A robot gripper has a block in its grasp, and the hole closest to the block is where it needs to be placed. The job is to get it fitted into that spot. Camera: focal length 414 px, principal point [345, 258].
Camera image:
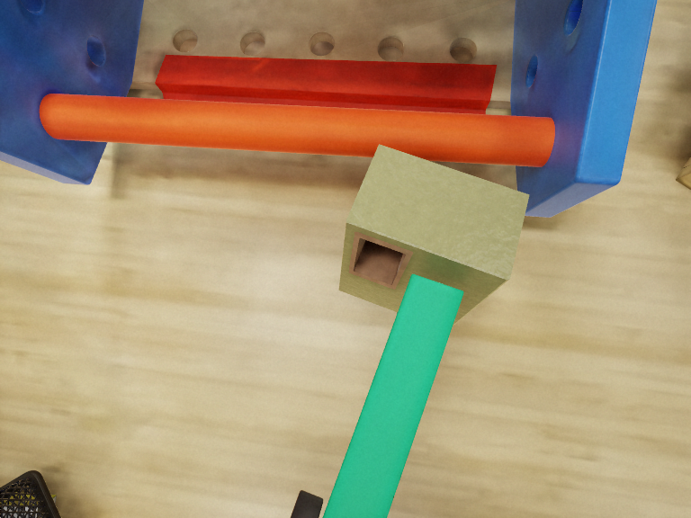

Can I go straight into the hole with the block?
Not yet. Swing the block's back end 14° towards the camera, pivoting on its leading end. Roll it 10° clockwise, as seen from its back end. Shift the block 21.0 mm left and 14.4 mm away from the camera. Then guide it straight in.

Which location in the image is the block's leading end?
[436, 290]

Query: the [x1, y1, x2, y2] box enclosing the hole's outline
[353, 237, 406, 285]

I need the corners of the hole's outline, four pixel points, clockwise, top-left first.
[359, 237], [406, 254], [391, 285], [353, 271]

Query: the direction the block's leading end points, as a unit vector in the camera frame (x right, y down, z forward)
[0.36, -0.92, 0.15]

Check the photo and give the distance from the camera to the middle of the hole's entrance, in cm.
14.6 cm

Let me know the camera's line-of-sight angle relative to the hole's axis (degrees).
67°

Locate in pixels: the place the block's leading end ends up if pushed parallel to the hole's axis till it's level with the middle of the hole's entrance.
[443, 266]
